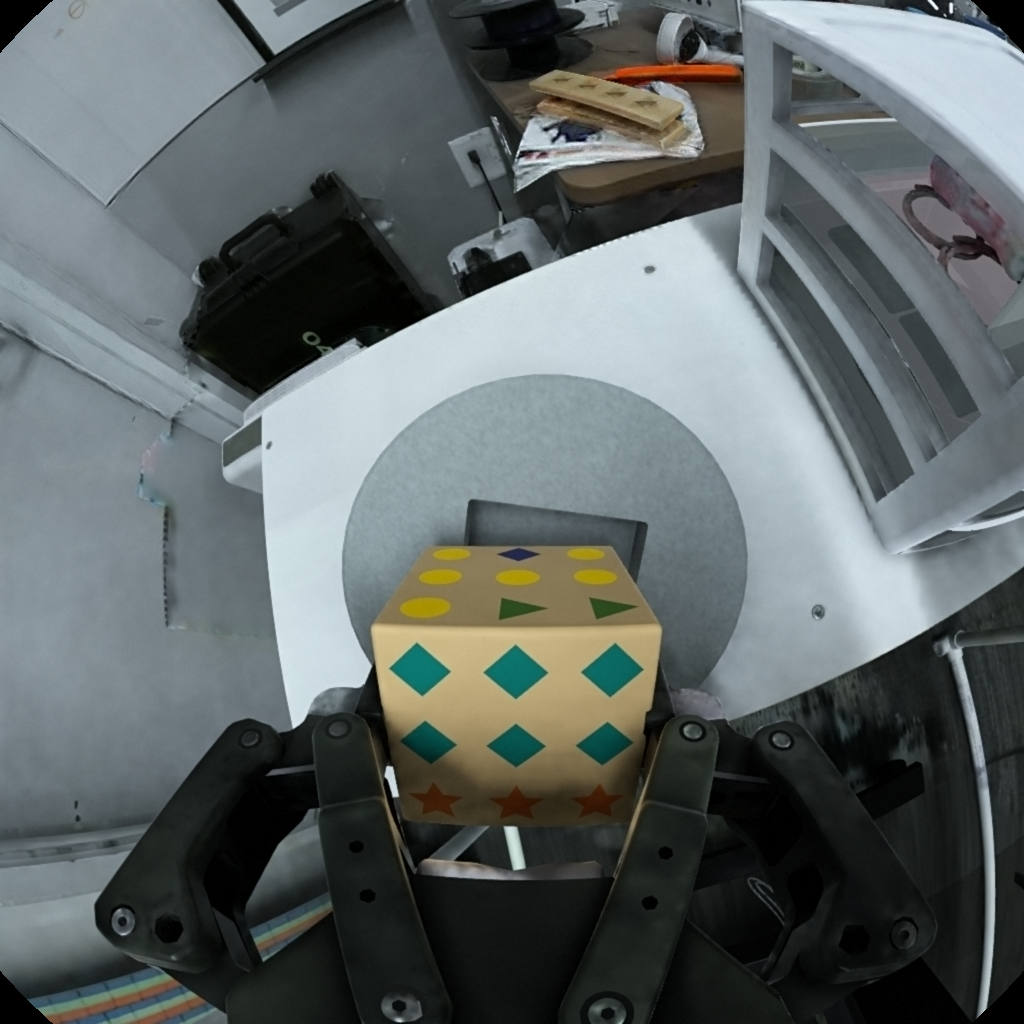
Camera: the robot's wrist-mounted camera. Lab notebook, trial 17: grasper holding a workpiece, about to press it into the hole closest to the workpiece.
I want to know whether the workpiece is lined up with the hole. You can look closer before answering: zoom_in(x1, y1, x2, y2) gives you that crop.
zoom_in(330, 360, 810, 840)
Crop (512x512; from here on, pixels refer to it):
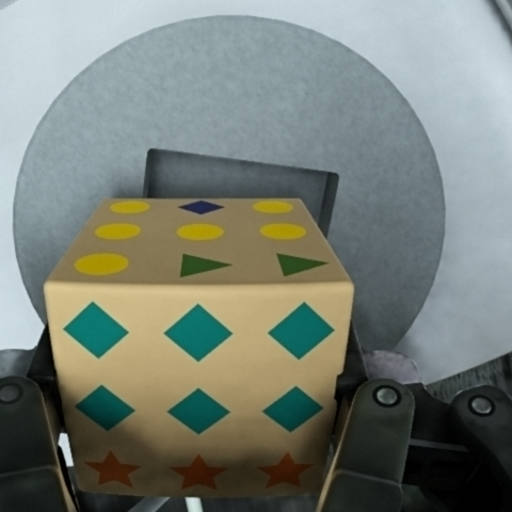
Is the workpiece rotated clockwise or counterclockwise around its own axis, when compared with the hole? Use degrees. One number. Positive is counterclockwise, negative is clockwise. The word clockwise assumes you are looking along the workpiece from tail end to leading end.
8
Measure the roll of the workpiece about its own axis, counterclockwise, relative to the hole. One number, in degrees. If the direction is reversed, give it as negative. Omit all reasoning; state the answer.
8
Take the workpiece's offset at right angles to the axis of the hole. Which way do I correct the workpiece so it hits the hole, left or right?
right
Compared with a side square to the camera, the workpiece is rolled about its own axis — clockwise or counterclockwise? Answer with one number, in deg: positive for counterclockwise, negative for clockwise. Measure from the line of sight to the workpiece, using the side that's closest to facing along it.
1
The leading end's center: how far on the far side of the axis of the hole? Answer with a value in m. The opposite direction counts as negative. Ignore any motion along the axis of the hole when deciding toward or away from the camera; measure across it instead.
0.0065
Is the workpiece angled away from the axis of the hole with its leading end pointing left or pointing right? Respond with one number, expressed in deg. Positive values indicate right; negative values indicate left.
-1
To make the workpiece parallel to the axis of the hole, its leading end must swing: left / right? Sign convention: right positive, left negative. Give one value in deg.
1
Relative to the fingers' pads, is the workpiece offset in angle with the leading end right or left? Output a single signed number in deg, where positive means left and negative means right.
0
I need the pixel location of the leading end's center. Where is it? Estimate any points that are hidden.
(201,288)
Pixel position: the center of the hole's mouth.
(231,251)
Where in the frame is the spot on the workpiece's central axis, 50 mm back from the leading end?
(199,389)
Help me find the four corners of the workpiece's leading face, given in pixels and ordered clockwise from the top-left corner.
(102,197), (301,196), (289,364), (114,363)
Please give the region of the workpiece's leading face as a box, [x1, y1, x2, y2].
[102, 196, 301, 364]
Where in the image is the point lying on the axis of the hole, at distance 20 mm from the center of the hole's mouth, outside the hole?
(233,278)
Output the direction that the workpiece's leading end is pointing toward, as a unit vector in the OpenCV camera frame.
[0.03, -0.21, 0.98]
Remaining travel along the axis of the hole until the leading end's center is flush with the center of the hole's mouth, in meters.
0.0140 m
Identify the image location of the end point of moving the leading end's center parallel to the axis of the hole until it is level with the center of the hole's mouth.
(203,269)
